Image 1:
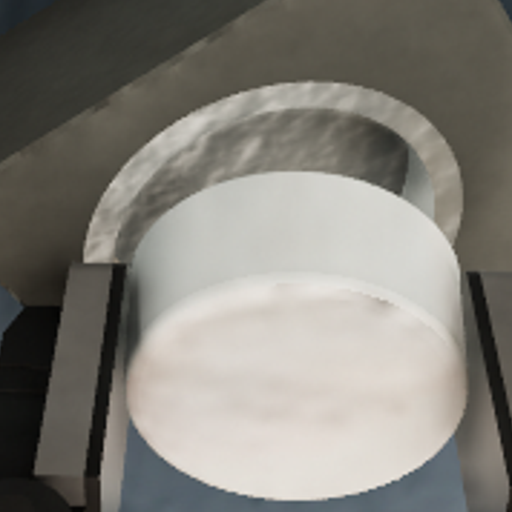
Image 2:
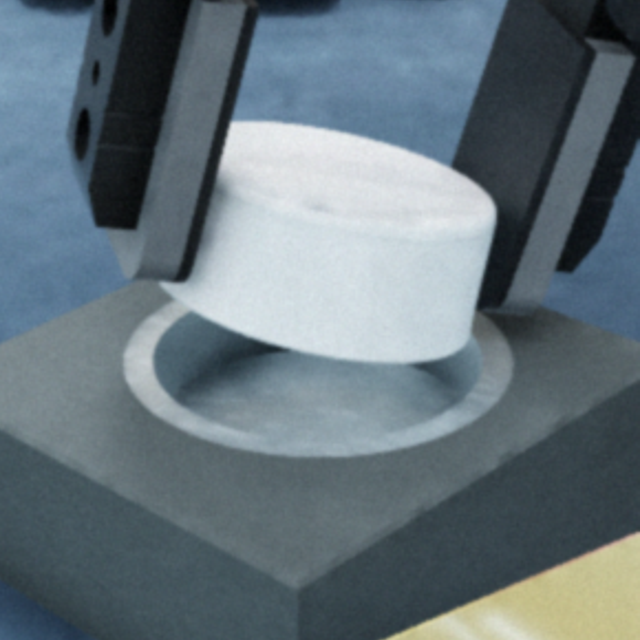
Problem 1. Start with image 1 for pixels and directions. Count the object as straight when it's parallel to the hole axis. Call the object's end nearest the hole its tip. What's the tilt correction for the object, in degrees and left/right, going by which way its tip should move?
15° left
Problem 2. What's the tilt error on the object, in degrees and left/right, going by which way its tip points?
15° right
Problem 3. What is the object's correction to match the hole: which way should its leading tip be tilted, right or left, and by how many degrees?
Left, 15 degrees
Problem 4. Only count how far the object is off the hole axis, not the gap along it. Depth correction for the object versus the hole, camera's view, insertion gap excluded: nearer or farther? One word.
nearer
